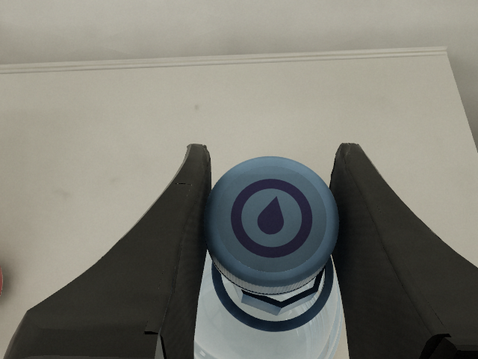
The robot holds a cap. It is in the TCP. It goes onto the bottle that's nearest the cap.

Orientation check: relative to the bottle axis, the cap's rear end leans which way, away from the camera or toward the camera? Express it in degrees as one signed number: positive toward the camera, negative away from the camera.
6
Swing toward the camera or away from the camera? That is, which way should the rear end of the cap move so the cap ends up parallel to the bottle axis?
Away
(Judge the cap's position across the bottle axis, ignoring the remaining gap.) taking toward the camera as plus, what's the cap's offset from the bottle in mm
-4.2 mm
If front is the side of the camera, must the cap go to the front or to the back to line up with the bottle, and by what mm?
To the front, 4.2 mm.
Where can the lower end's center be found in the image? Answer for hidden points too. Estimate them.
(268, 231)
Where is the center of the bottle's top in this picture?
(277, 255)
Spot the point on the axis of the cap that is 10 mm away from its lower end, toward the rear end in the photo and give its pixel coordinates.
(270, 221)
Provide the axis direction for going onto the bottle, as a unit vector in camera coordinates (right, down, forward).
[-0.04, 0.43, 0.90]
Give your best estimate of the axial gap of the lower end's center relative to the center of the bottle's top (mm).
3.2 mm
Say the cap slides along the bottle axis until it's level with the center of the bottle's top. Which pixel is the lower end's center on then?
(267, 235)
